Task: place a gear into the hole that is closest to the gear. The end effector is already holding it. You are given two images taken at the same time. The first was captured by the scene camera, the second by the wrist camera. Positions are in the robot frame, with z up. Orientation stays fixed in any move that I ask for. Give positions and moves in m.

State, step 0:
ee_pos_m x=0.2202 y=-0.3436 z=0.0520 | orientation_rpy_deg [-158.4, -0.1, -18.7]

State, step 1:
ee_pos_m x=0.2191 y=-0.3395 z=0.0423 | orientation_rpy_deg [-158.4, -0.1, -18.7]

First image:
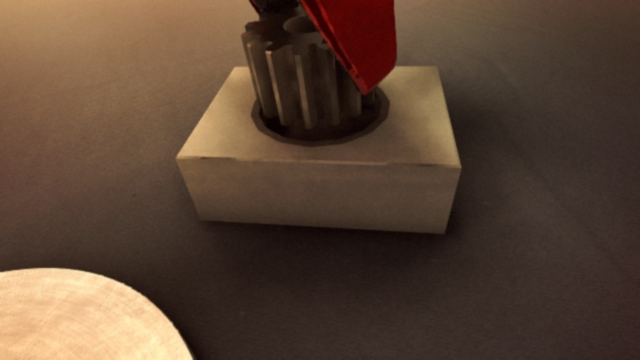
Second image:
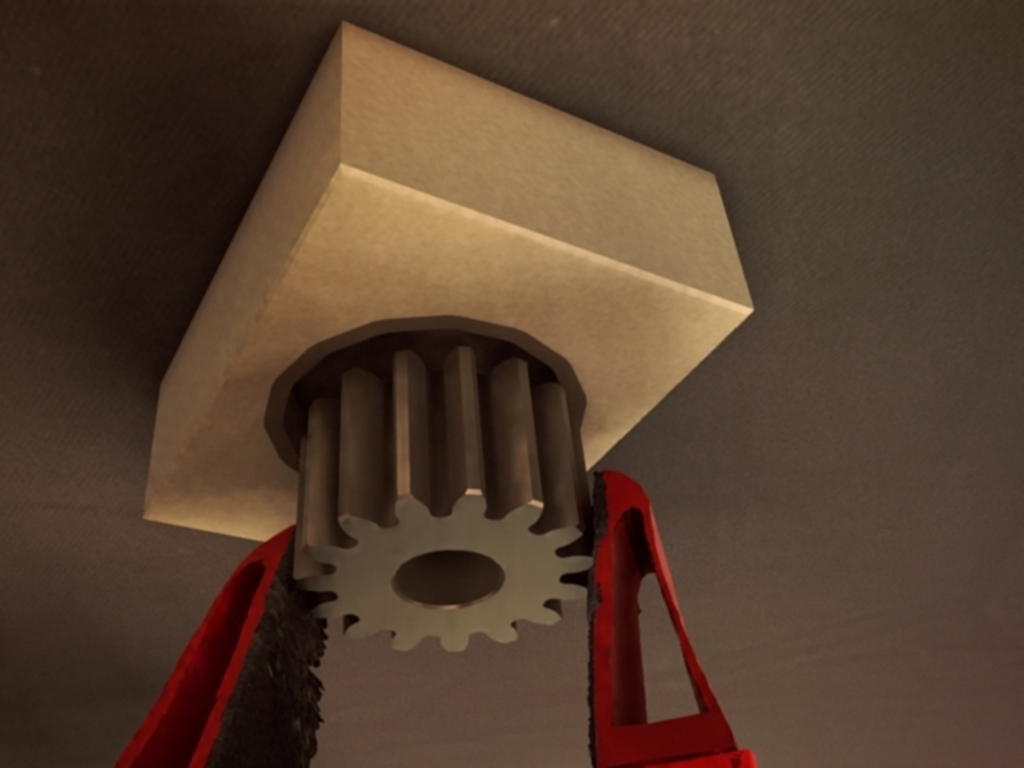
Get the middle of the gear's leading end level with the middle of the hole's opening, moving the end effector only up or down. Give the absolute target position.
x=0.2191 y=-0.3395 z=0.0389
